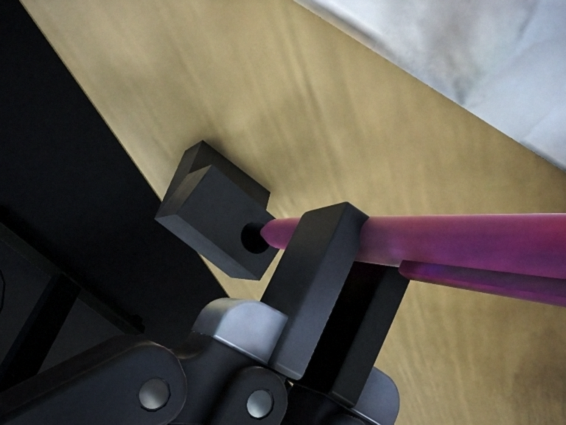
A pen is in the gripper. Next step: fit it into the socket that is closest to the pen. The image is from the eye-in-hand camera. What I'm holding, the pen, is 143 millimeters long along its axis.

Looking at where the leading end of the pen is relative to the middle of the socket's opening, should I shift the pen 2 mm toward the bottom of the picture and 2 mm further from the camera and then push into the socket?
No. Swing the pen's tail end 3° toward the top of the picture and 7° further from the camera, pivoting on its leading end. Then make that move, and guide it straight in.
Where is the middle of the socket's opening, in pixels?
(256, 237)
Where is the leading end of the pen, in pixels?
(263, 232)
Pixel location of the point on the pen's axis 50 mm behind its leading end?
(328, 237)
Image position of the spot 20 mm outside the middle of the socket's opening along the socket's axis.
(281, 236)
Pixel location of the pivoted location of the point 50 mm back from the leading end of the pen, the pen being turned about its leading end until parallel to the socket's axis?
(347, 226)
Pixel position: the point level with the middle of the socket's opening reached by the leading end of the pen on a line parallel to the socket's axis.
(251, 233)
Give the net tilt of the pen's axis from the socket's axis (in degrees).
7°
